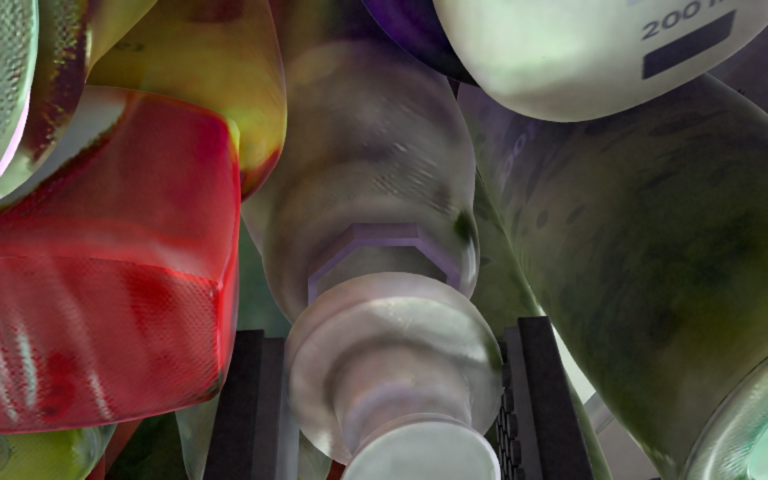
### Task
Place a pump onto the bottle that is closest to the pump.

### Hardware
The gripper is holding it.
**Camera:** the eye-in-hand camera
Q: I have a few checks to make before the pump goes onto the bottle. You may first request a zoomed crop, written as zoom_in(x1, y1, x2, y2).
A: zoom_in(220, 110, 590, 480)
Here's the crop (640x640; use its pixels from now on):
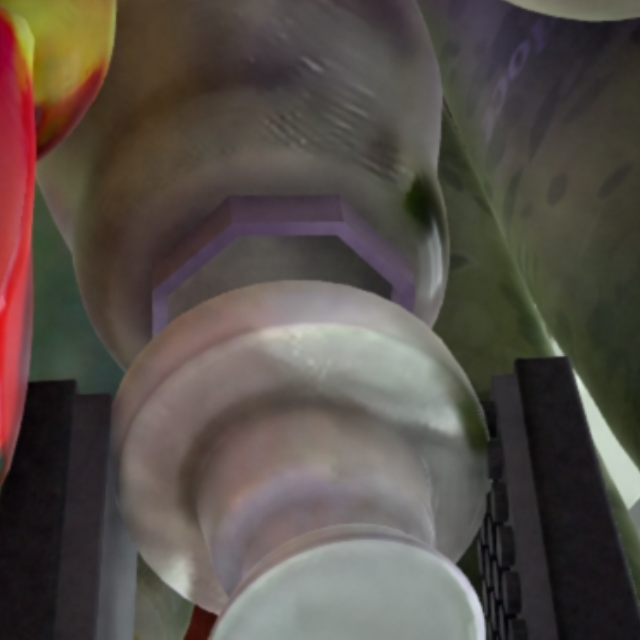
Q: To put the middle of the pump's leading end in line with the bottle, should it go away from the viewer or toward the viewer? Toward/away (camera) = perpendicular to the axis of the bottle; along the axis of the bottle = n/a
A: away
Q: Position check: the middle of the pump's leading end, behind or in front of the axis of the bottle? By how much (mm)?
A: 1.6 mm in front
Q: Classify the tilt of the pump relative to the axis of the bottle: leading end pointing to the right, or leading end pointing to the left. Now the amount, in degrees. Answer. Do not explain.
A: 0.3° left
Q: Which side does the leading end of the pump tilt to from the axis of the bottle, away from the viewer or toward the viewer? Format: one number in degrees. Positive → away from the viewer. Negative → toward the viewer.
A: 2.4
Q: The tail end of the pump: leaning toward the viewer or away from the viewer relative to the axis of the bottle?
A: toward
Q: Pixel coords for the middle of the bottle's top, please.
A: (284, 334)
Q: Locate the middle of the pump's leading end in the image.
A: (291, 433)
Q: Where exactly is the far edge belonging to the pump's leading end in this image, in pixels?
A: (311, 573)
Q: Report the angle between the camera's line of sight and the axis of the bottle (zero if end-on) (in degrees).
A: 34.8
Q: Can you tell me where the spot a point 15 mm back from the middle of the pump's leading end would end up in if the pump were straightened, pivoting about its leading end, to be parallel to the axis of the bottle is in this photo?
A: (308, 554)
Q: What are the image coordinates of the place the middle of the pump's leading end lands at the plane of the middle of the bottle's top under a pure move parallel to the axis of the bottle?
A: (276, 321)
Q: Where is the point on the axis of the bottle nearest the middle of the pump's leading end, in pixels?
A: (300, 447)
